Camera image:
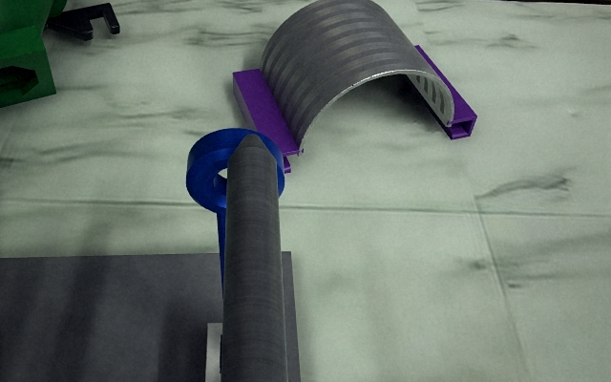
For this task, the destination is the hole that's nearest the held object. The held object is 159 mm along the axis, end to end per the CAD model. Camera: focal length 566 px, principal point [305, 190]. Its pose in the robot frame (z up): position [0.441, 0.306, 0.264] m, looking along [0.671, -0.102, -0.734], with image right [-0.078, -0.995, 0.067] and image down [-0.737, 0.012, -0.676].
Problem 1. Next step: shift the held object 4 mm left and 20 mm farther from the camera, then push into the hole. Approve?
Yes. It's already straight, so go ahead.

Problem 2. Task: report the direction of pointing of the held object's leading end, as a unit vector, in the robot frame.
[1.00, -0.01, -0.01]

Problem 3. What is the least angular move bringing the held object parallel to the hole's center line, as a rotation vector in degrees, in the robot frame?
[0, 0, 0]

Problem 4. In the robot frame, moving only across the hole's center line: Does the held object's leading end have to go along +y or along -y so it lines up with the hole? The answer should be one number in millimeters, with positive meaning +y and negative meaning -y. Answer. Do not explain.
+5

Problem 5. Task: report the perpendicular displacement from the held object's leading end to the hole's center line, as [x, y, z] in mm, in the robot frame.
[0.0, 4.6, -19.8]

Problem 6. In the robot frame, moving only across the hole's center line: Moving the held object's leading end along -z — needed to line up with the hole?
Yes

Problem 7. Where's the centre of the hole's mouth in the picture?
[235, 189]

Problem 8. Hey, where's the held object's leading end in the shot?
[251, 139]

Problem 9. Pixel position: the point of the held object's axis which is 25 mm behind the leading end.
[252, 213]

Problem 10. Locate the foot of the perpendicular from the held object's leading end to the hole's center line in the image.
[235, 191]

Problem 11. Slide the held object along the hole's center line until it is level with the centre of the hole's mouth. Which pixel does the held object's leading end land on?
[251, 136]
